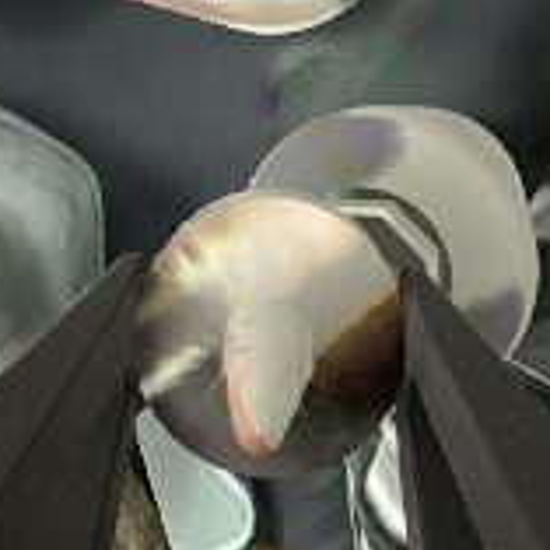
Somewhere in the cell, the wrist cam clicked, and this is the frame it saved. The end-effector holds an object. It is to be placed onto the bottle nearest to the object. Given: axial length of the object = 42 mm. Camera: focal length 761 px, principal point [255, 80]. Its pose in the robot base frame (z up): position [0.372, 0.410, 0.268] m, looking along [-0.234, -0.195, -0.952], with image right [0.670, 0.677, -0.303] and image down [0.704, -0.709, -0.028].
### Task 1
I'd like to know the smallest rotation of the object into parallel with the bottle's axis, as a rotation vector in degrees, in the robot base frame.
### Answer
[10, -11, 0]

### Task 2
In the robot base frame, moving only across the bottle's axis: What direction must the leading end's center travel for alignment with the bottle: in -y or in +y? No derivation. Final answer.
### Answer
+y

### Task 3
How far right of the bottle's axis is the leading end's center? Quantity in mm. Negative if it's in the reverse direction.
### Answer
-7.2

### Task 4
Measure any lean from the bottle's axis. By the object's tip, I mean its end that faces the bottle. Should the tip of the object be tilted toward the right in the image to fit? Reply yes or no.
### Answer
yes

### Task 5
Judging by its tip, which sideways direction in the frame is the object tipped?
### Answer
Left

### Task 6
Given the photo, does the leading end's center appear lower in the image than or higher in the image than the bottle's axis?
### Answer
higher

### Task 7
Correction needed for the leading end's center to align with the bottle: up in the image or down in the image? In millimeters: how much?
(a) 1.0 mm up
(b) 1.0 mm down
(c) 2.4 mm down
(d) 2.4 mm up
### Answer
c

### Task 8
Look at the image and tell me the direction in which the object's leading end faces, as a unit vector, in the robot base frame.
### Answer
[-0.19, -0.17, -0.97]

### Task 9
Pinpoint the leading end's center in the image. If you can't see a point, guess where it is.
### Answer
[271, 311]

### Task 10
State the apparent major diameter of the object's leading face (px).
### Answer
249

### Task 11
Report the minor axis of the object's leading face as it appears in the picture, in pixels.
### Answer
244

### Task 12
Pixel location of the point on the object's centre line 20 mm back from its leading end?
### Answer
[266, 357]

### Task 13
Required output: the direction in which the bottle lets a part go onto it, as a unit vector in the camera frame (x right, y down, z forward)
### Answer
[0.30, 0.03, 0.95]

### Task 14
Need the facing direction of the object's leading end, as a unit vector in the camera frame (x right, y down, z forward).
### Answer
[0.05, 0.02, 1.00]

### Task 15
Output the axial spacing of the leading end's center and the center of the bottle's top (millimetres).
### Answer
27.5

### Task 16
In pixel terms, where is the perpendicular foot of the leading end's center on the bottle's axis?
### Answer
[318, 331]

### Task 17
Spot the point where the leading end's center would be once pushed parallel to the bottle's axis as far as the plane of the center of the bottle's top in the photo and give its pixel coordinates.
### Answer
[313, 272]

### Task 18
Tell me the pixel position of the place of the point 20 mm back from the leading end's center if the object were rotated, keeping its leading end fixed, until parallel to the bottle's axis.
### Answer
[225, 352]
